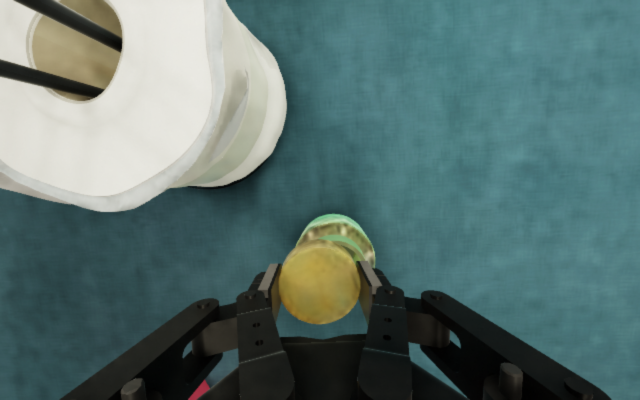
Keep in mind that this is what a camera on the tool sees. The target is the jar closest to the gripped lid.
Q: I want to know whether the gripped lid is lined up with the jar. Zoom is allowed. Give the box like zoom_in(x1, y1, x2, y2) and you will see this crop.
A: zoom_in(230, 210, 410, 390)
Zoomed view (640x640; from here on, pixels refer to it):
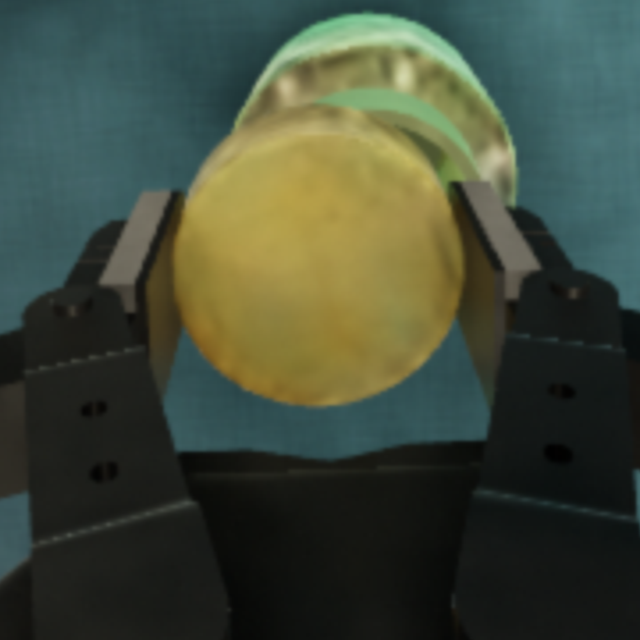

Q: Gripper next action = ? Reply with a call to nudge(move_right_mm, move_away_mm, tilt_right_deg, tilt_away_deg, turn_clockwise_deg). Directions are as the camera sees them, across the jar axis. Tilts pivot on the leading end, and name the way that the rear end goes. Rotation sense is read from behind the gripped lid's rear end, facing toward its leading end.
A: nudge(9.5, -0.9, -4, 0, 0)
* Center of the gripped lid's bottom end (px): (316, 232)
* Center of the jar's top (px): (371, 222)
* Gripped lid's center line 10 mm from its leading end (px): (317, 260)
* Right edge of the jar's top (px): (490, 227)
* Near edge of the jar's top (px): (375, 108)
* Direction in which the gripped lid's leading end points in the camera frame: [-0.02, -0.15, 0.99]
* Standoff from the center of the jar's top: 3.1 mm
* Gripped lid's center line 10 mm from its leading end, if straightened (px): (314, 259)
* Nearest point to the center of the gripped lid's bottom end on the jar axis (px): (371, 230)
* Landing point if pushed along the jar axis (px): (317, 225)
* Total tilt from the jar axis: 4 degrees
